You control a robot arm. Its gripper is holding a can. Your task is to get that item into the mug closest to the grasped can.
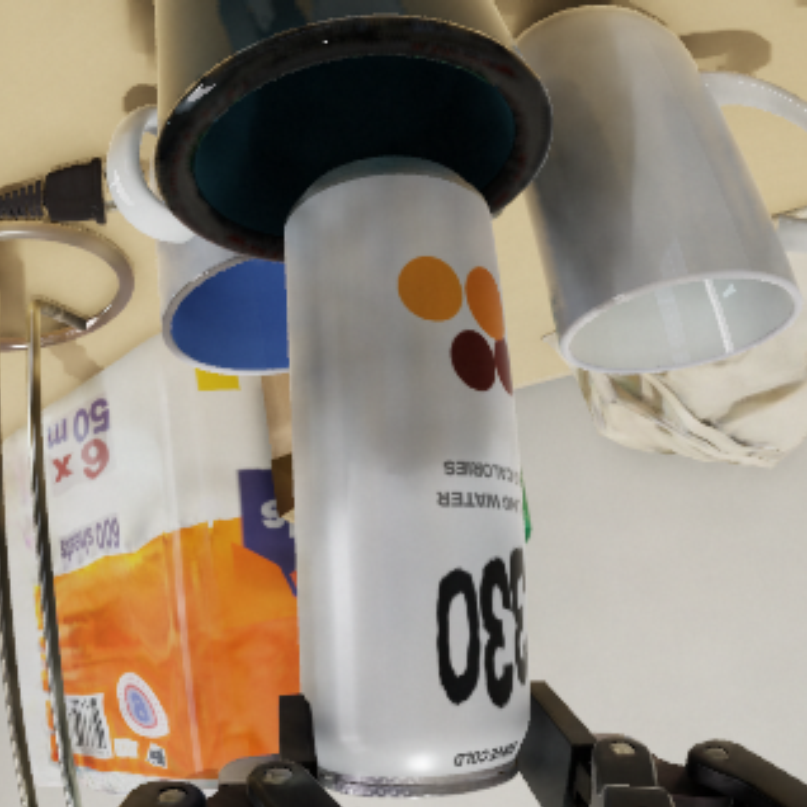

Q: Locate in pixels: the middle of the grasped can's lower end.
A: x=385, y=203
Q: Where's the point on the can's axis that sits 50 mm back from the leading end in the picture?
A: x=403, y=373
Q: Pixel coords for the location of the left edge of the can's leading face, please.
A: x=300, y=214
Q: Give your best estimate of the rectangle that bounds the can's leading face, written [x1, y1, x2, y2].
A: [299, 154, 471, 244]
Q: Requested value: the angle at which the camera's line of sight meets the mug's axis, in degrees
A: 53 degrees
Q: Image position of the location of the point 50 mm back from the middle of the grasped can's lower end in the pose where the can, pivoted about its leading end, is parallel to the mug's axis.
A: x=420, y=370
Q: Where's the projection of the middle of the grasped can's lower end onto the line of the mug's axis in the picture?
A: x=361, y=185
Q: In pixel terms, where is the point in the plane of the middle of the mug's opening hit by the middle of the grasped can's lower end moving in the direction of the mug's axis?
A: x=381, y=187
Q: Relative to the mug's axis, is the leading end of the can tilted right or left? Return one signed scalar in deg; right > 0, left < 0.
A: 5
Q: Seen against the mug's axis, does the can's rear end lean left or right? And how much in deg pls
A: left, 5 degrees
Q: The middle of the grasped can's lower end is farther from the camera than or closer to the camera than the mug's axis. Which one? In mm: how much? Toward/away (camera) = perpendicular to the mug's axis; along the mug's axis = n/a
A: farther, 10.9 mm
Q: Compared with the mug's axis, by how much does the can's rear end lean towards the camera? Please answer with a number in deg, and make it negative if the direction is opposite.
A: -1
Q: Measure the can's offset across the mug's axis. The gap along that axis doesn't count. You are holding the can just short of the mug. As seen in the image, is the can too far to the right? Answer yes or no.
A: Yes
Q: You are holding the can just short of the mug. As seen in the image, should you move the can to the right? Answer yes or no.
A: No
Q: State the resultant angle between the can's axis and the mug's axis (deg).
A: 5 degrees
